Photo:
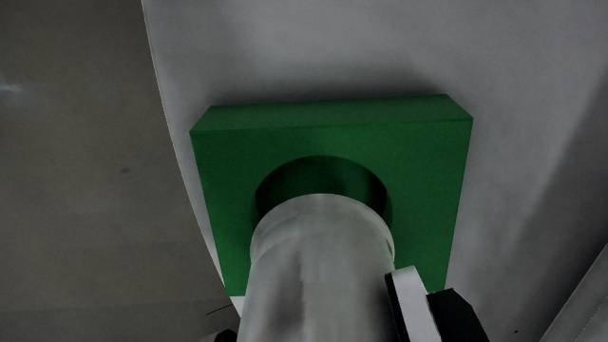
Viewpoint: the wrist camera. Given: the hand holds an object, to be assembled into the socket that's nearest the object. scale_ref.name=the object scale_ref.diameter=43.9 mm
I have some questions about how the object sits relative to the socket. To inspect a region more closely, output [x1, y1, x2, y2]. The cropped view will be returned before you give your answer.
[160, 2, 500, 342]
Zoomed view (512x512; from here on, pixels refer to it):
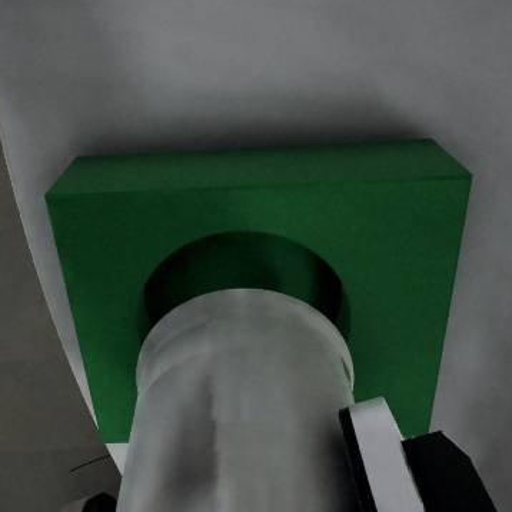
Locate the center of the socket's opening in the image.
[242, 327]
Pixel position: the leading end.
[243, 375]
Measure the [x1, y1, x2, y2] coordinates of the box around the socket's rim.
[136, 230, 350, 406]
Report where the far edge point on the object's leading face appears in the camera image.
[245, 449]
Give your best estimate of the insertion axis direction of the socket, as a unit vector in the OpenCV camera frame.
[0.03, -0.47, 0.88]
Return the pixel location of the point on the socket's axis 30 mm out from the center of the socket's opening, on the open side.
[245, 434]
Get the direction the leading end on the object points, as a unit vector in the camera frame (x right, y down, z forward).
[0.03, -0.48, 0.87]
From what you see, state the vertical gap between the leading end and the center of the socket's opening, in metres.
0.0083 m
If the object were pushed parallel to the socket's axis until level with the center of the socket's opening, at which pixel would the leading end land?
[243, 349]
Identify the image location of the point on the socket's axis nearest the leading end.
[243, 351]
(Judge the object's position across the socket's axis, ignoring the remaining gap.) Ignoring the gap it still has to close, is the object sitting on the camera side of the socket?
No
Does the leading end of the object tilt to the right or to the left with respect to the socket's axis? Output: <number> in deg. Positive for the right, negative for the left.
0
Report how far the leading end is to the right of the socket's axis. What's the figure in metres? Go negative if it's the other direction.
0.0000
